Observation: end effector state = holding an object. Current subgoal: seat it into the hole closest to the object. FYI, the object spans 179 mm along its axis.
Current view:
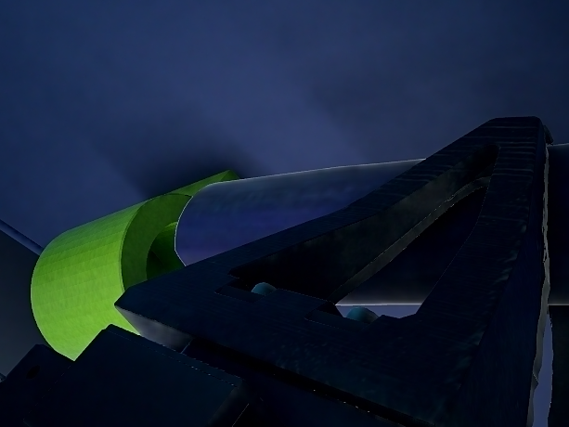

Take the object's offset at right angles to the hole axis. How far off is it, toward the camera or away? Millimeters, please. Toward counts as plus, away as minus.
+20 mm

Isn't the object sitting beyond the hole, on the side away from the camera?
No

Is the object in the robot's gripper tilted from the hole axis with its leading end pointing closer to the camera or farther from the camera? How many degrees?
0 deg

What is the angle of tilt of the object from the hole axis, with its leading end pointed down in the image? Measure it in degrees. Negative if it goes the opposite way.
-9

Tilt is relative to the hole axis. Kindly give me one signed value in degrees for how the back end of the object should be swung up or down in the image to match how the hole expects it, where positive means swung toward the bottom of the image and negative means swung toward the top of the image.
-9°
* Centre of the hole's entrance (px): [187, 271]
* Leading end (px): [218, 242]
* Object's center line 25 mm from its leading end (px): [284, 239]
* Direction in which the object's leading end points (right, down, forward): [-0.75, 0.07, 0.65]

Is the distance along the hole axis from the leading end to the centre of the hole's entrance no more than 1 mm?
No
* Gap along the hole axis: 40 mm
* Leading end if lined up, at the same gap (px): [270, 249]
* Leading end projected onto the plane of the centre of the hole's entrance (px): [136, 265]
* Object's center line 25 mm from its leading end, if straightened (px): [280, 224]
